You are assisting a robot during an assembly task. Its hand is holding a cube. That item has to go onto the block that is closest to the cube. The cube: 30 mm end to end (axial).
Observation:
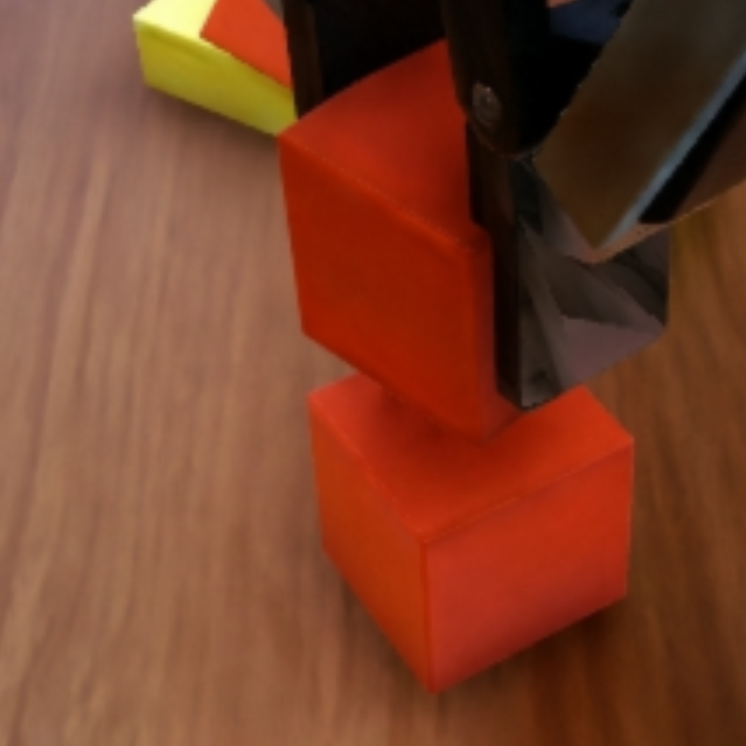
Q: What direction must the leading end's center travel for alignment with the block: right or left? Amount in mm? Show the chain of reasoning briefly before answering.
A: Leading end at (472, 327), block at (467, 415)
Gap along the axis ≈ 10.9 mm
Pushed straight on, it lands at (474, 392)
Its miss has a component of 7.9 px right
Scale that way ≈ 8.25 px/mm
Offset = 7.9 / 8.25 = 1.0 mm
Answer: 1.0 mm left
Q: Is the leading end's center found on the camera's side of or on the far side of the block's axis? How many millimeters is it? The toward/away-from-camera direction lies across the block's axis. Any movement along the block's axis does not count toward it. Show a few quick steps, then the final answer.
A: Leading end at (472, 327), block at (467, 415)
Gap along the axis ≈ 10.9 mm
Pushed straight on, it lands at (474, 392)
Its miss has a component of 23.4 px away from the camera
Scale that way ≈ 5.89 px/mm
Offset = 23.4 / 5.89 = 4.0 mm
Answer: 4.0 mm to the far side
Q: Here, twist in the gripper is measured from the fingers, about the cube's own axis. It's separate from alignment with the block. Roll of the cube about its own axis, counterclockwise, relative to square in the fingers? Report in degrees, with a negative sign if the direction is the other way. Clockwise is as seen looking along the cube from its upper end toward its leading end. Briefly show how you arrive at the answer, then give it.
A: Across its leading end, its midline runs from (386, 392) to (553, 265)
Square in the fingers, that would run from (373, 383) to (566, 274)
So it's rolled about 9° counterclockwise
Answer: 9
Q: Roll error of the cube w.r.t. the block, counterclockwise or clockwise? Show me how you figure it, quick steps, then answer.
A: Across its leading end, its midline runs from (386, 392) to (553, 265)
Matched to the block, that would run from (366, 375) to (573, 281)
So it's rolled about 15° counterclockwise
Answer: counterclockwise
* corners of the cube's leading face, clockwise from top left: (298, 334), (465, 213), (646, 320), (479, 455)
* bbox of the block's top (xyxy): [301, 301, 638, 543]
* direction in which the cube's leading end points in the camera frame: [0.04, 0.70, 0.71]
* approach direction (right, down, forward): [0.03, 0.71, 0.71]
